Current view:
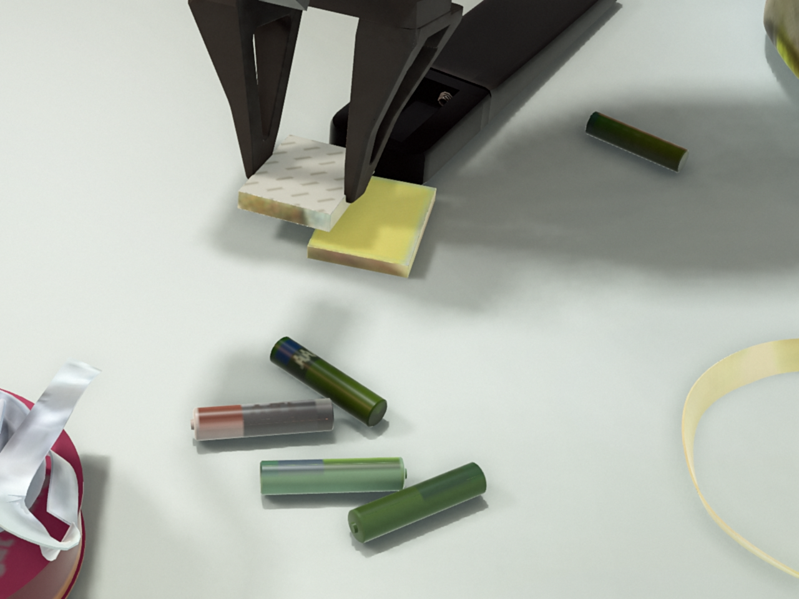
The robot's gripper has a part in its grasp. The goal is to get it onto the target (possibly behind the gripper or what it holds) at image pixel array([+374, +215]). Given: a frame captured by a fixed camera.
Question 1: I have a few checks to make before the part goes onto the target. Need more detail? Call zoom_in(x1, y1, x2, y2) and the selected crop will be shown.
zoom_in(60, 0, 480, 420)
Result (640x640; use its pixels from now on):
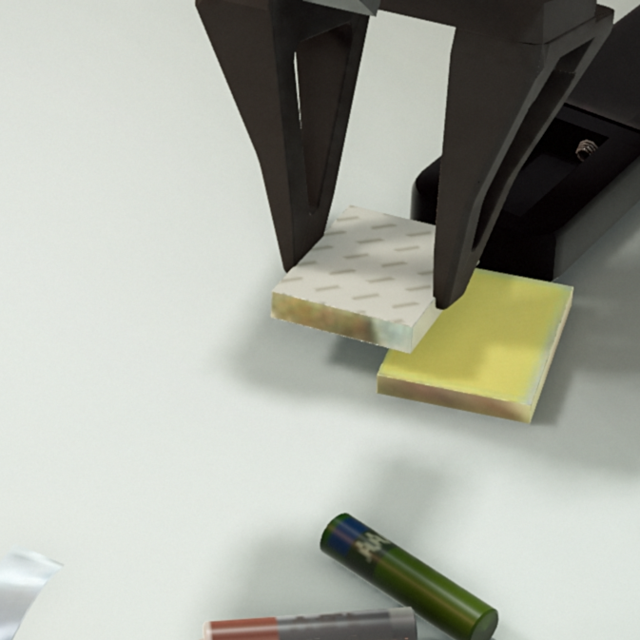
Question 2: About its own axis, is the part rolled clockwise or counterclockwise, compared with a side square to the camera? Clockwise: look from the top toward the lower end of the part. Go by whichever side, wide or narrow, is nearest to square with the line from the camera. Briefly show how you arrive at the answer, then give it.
Across its lower end, its midline runs from (310, 272) to (446, 306)
Square to the camera, that would run from (305, 283) to (450, 295)
So it's rolled about 19° clockwise
Final answer: clockwise
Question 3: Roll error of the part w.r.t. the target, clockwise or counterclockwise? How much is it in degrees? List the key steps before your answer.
Across its lower end, its midline runs from (310, 272) to (446, 306)
Matched to the target, that would run from (308, 275) to (448, 303)
So it's rolled about 6° clockwise
Final answer: clockwise, 6 degrees
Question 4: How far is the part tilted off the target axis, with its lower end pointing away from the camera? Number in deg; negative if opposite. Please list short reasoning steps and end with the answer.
Lower end at (377, 289)
10 mm back along its center line: (380, 254)
If it were straight, that would be at (379, 256)
The difference has a component of 2.4 px away from the camera
At about 2.35 px/mm, that's 2.4 / 2.35 = 1.0 mm
Its top leans asin(1.0 / 10) = 6° that way, so its lower end points toward the camera
Final answer: -6
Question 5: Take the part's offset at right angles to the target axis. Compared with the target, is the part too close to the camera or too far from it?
Too far
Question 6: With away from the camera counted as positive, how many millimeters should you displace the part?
-8.8 mm
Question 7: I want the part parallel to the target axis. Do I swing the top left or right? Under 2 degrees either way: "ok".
ok
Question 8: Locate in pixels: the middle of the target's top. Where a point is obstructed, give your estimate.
(478, 328)
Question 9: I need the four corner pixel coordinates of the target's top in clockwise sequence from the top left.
(428, 259), (573, 287), (532, 403), (377, 372)
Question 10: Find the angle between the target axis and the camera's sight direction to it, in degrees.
53 degrees
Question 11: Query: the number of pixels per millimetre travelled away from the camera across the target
2.4
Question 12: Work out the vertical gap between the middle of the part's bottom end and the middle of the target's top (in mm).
3.7 mm
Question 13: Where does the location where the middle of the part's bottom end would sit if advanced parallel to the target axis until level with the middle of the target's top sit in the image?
(377, 301)
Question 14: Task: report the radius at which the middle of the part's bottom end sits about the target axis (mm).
26.9 mm
